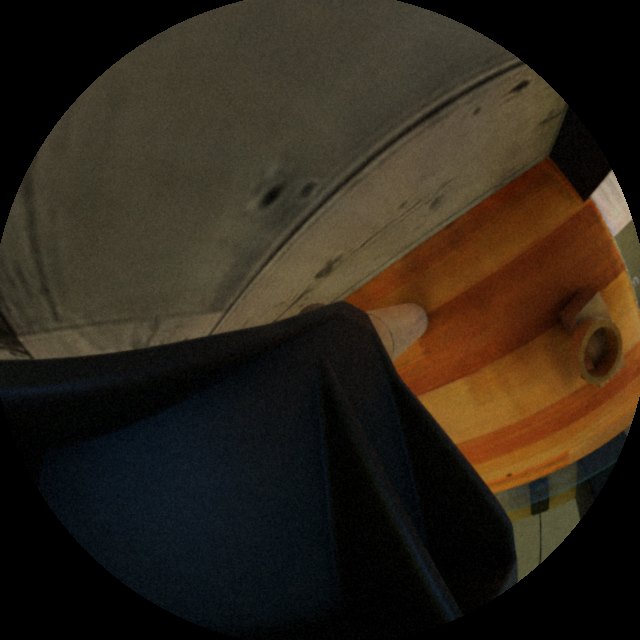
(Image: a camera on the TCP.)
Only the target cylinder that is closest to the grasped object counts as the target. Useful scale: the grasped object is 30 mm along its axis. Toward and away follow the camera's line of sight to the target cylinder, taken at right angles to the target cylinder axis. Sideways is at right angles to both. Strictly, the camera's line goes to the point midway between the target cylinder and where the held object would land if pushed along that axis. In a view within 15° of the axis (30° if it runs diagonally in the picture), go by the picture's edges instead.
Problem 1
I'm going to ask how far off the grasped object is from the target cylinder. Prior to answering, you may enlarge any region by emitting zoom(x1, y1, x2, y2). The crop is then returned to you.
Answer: zoom(300, 270, 450, 420)
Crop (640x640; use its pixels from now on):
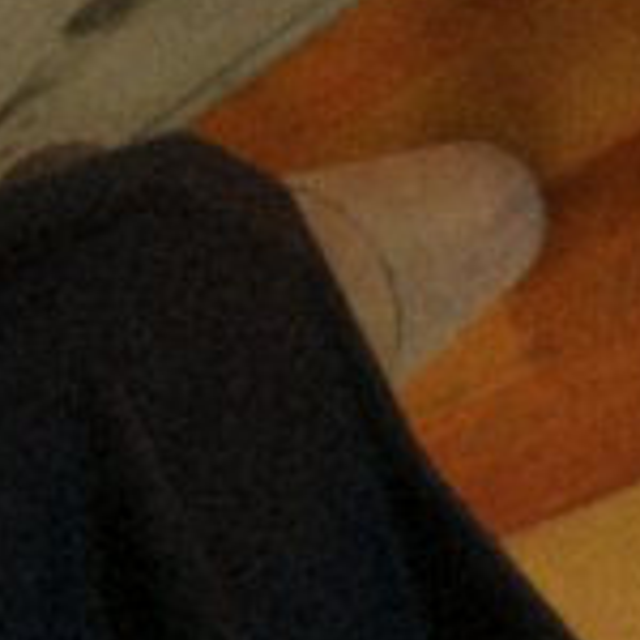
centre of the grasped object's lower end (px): [269, 334]
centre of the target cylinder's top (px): [270, 320]
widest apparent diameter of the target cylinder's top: 273 px
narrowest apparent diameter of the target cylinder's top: 239 px
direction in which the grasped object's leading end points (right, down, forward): [0.72, 0.13, 0.68]
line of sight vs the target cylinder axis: 29°
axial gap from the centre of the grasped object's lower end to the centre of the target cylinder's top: 7.5 mm
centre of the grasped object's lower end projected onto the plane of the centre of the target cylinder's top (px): [299, 319]

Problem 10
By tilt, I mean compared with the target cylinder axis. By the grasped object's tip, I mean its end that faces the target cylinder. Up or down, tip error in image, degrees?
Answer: Down 17°

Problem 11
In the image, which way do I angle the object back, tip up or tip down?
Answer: Tip up

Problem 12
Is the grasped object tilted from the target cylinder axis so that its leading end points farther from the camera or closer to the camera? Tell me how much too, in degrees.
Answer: closer, 3°

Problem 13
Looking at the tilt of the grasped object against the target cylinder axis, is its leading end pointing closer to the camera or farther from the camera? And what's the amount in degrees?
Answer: closer, 3°

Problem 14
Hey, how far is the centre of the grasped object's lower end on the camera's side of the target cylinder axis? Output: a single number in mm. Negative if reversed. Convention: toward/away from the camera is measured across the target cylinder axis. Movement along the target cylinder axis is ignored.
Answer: 3.1

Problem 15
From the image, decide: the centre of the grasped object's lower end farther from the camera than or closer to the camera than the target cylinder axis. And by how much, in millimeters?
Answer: closer, 3.1 mm
